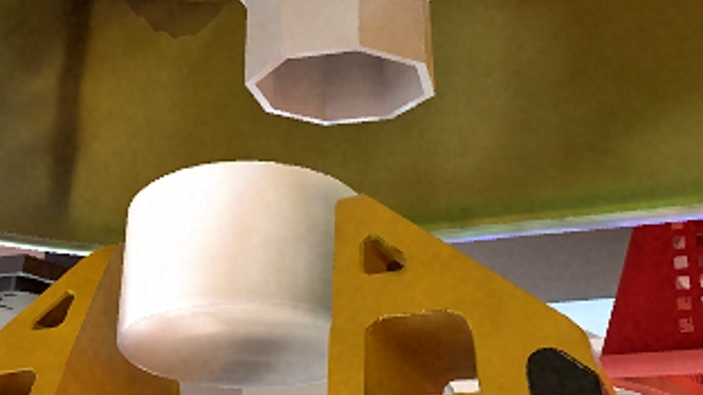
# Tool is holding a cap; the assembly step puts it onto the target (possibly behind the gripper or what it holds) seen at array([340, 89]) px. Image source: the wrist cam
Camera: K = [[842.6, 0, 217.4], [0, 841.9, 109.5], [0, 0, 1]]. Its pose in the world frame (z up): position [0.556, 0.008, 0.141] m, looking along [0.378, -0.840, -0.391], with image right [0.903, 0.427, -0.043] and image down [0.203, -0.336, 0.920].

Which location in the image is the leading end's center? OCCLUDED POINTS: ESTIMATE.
[248, 219]

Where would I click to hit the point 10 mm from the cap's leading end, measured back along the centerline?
[247, 284]

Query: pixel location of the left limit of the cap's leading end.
[129, 220]

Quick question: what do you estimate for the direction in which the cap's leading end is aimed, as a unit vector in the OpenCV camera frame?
[0.02, -0.83, 0.55]

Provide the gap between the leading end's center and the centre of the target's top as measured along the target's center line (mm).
21.2

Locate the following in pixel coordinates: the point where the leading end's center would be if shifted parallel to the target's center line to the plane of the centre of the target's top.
[252, 86]

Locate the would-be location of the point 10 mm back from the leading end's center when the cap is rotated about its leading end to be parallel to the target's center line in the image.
[245, 288]

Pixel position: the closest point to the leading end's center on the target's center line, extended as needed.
[342, 223]

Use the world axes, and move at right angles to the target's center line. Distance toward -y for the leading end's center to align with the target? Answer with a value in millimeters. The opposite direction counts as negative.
-6.0

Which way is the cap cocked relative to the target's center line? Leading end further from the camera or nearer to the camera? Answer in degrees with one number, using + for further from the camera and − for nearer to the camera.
+10

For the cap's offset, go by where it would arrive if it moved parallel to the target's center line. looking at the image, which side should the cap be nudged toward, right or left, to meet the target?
right

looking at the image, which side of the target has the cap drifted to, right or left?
left

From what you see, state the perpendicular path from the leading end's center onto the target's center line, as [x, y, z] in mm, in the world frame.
[12.2, 6.0, 0.0]

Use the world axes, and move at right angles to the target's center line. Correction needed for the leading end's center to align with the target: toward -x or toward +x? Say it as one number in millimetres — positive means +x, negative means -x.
+12.2

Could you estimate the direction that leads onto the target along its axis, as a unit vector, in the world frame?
[0.00, 0.00, -1.00]

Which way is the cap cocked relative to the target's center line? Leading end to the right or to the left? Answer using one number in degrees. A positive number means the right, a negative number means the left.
-2

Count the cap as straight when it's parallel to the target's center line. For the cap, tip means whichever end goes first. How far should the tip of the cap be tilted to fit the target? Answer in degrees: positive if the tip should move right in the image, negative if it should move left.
+2°

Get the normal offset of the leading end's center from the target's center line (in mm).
13.6
